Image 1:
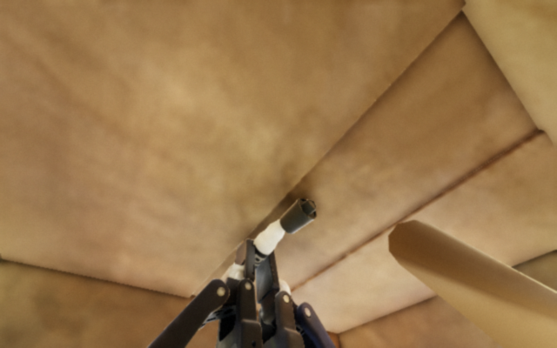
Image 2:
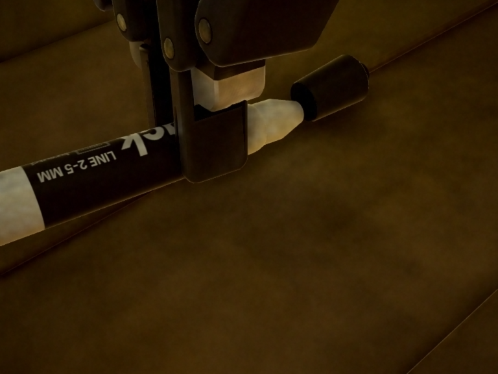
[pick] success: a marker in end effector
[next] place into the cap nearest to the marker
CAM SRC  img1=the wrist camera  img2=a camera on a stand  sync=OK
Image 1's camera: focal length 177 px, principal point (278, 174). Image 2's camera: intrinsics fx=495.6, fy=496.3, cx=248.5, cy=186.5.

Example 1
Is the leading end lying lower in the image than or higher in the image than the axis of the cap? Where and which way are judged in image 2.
lower
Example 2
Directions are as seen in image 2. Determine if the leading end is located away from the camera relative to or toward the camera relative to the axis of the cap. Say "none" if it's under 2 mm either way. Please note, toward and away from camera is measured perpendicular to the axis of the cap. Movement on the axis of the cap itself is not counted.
away
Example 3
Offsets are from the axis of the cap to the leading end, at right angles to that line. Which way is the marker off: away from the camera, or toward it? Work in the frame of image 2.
away
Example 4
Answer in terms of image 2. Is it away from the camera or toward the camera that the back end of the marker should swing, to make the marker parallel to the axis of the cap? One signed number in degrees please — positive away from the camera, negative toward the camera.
6
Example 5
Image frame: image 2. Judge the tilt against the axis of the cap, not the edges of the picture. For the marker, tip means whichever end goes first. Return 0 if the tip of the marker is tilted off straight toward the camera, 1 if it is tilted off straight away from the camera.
1
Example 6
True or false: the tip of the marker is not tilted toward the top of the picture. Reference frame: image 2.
True
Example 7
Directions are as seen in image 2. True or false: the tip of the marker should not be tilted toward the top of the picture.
False
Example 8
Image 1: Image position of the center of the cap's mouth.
(287, 224)
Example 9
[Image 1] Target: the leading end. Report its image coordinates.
(283, 222)
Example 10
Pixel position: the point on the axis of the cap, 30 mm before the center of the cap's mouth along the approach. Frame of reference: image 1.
(264, 243)
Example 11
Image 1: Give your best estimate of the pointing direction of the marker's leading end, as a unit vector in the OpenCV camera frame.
[0.59, -0.75, -0.29]
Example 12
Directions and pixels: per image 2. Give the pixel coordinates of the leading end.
(296, 112)
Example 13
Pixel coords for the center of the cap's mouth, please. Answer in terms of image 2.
(304, 101)
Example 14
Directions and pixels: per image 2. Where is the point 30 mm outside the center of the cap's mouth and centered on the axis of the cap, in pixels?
(234, 137)
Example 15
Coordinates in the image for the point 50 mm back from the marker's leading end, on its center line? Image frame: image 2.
(171, 152)
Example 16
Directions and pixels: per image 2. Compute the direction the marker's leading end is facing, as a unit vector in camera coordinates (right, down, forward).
[0.82, -0.32, 0.47]
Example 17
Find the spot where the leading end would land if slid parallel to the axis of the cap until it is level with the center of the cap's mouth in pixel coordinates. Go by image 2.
(302, 109)
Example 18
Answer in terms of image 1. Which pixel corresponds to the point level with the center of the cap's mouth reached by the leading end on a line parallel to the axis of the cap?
(285, 220)
